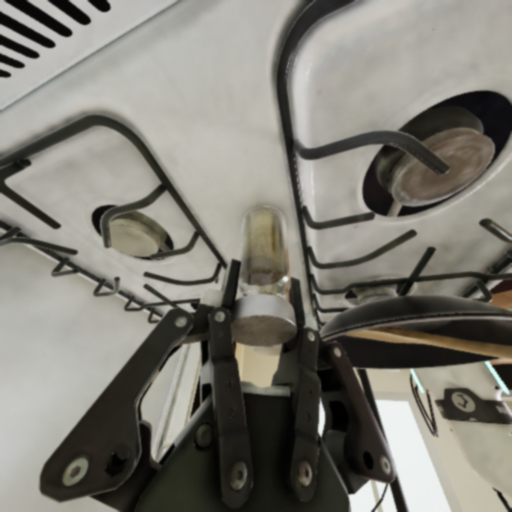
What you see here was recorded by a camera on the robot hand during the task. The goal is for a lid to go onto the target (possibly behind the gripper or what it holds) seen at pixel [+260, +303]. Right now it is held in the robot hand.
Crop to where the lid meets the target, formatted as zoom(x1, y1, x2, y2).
zoom(200, 250, 310, 360)
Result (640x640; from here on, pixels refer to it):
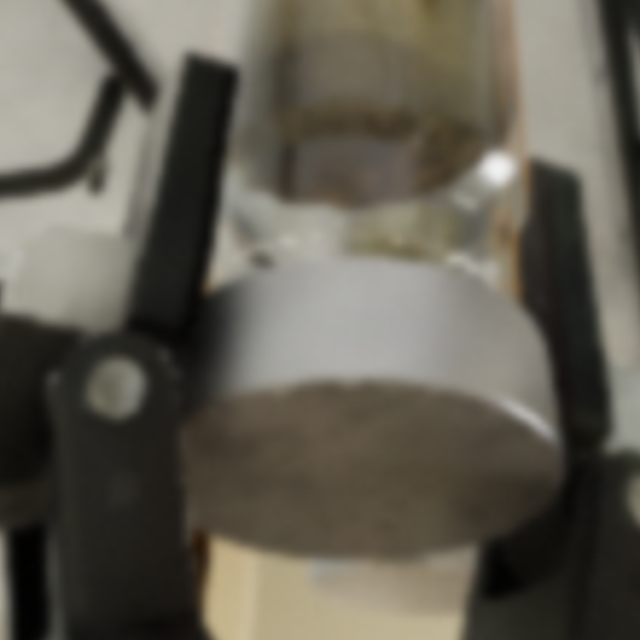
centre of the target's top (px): [354, 313]
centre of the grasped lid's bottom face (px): [352, 365]
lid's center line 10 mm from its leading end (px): [353, 449]
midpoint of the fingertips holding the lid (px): [363, 134]
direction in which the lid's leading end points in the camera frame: [0.01, -0.68, 0.73]
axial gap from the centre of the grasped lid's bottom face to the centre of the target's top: 5.6 mm

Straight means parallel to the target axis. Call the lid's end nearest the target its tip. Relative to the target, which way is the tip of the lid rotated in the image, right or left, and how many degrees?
Left, 2.6 degrees

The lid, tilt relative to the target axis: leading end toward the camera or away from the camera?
away

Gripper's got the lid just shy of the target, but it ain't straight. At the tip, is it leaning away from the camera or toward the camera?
Away
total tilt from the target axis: 6.8°
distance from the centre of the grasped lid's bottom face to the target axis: 1.8 mm
